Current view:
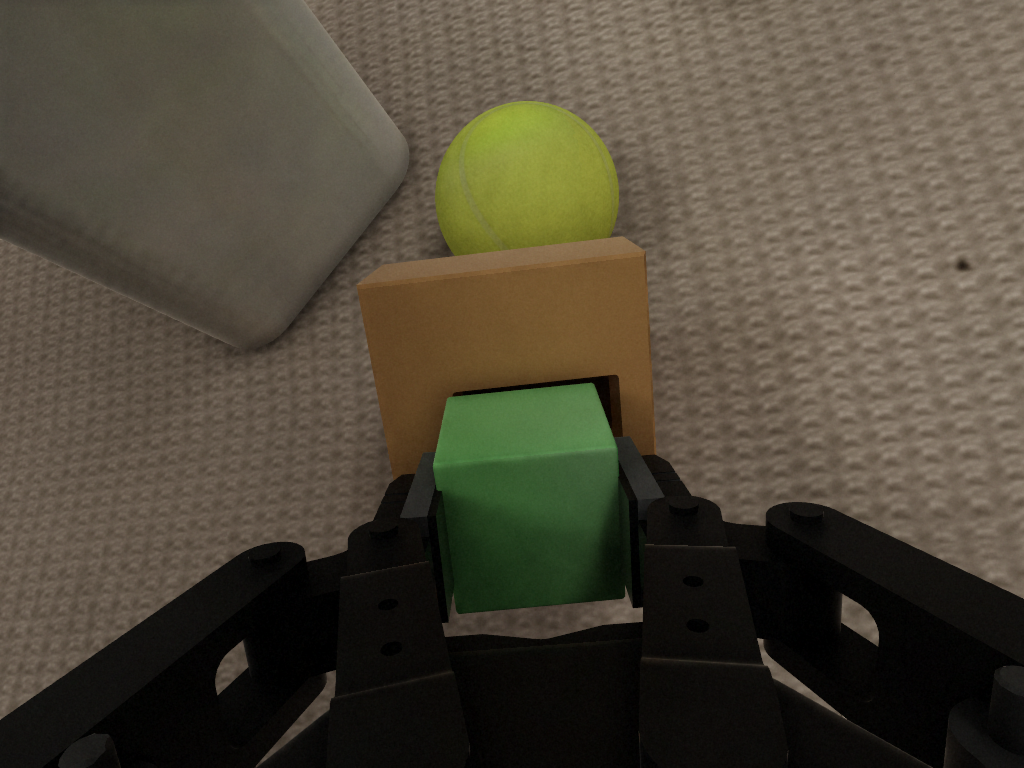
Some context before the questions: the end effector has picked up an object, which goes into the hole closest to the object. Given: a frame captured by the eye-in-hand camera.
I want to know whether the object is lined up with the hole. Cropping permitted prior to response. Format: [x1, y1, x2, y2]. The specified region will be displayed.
[390, 320, 720, 650]
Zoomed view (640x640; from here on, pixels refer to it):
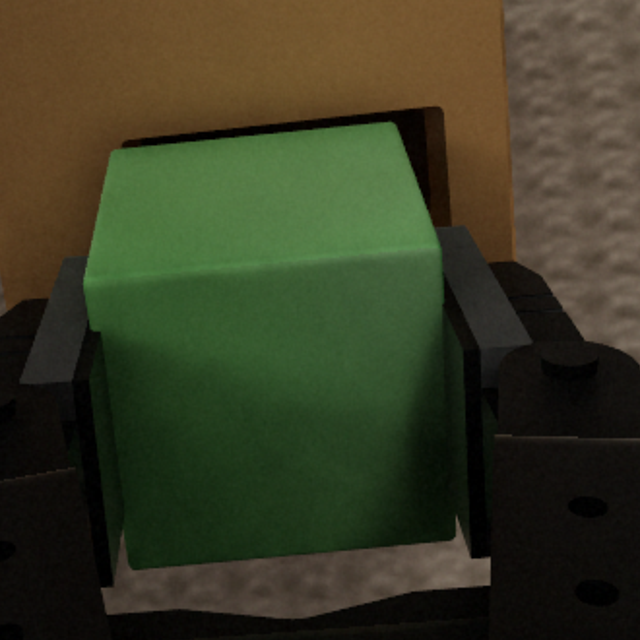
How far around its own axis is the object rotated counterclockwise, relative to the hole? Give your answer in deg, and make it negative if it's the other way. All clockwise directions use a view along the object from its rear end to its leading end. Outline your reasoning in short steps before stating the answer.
Across its leading end, its midline runs from [128, 275] to [404, 248]
Matched to the hole, that would run from [128, 277] to [404, 246]
So it's rolled about 1° clockwise
Final answer: -1
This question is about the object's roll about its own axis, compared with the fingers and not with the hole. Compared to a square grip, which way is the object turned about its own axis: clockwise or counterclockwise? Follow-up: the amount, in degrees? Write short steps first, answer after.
Across its leading end, its midline runs from [128, 275] to [404, 248]
Square in the fingers, that would run from [128, 272] to [404, 251]
So it's rolled about 1° counterclockwise
Final answer: 1° counterclockwise
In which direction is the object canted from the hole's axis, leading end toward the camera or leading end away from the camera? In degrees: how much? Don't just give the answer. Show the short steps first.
Leading end at [265, 262]
30 mm back along its center line: [275, 386]
If it were straight, that would be at [271, 377]
The difference has a component of 9.9 px away from the camera
At about 8.2 px/mm, that's 9.9 / 8.2 = 1.2 mm
Its rear end leans asin(1.2 / 30) = 2° that way, so its leading end points toward the camera
Final answer: 2° toward
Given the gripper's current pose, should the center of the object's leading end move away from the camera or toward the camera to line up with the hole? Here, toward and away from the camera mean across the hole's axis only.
away
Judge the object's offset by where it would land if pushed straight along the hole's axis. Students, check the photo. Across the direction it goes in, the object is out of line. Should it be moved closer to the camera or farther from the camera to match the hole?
Farther
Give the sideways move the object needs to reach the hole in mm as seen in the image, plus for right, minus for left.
+4.0 mm
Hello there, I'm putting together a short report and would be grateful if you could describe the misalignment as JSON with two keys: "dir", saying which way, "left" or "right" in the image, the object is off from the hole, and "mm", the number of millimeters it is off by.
{"dir": "left", "mm": 4.0}
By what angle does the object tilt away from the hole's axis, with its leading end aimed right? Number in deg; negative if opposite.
-1
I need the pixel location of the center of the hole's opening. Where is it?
[297, 270]
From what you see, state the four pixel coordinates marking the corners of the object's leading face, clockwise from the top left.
[109, 147], [395, 119], [411, 368], [146, 394]
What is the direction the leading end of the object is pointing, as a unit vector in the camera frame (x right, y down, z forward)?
[-0.01, -0.35, 0.94]
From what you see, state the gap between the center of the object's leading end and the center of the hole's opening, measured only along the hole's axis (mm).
1.4
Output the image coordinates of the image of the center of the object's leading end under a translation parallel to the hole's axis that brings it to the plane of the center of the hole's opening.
[265, 257]
